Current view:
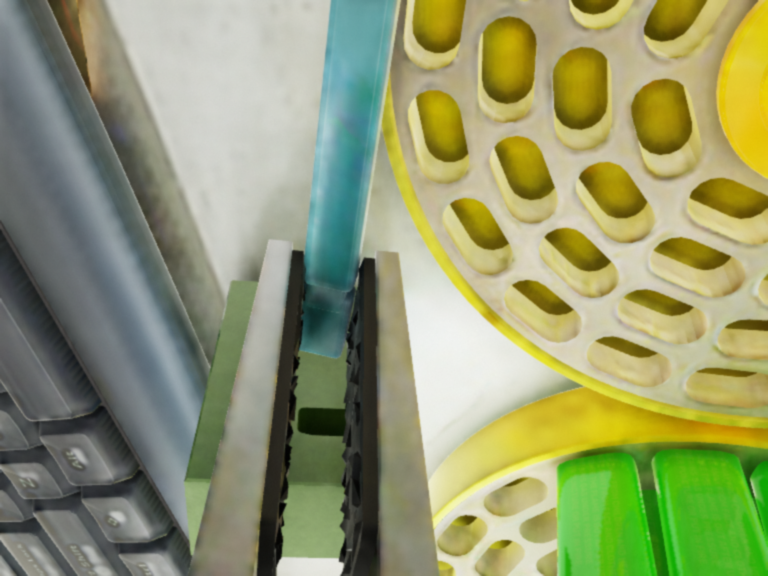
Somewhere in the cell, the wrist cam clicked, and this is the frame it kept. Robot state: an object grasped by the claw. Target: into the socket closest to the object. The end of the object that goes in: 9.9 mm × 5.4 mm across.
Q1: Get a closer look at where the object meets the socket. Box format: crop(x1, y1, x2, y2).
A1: crop(140, 130, 490, 480)
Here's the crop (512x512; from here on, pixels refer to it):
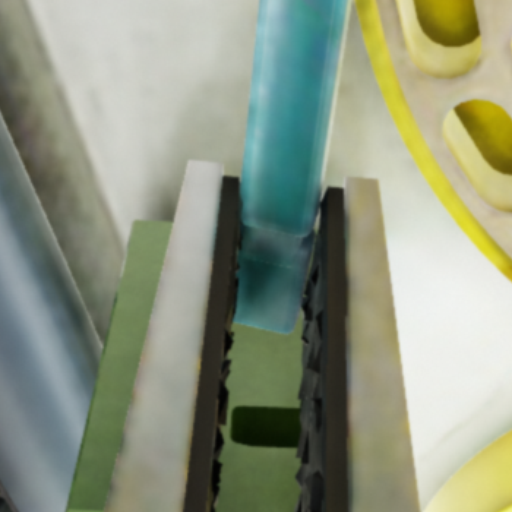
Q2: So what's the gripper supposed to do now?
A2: Swing the object's back end 4° left, pivoting on its leading end. Turn it 13° counterclockwise, as seen from its back end. Move the object 0.29 cm right. Then guide it straight in.
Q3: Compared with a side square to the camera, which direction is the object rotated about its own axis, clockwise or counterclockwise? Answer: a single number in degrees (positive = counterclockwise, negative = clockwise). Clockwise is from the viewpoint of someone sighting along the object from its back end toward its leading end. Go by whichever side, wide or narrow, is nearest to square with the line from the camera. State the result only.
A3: -10
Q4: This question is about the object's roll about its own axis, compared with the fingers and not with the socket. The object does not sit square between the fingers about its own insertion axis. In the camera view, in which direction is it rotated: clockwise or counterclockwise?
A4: Clockwise
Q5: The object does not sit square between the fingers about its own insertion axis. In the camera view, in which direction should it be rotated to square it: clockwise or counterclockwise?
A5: Counterclockwise
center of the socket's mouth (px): (275, 426)
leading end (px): (259, 319)
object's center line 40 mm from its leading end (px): (299, 28)
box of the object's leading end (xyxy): [218, 298, 300, 339]
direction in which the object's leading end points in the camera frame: [-0.16, 0.82, 0.55]
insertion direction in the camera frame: [-0.09, 0.82, 0.57]
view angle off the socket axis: 45°
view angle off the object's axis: 51°
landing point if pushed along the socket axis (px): (253, 426)
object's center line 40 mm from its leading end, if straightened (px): (275, 27)
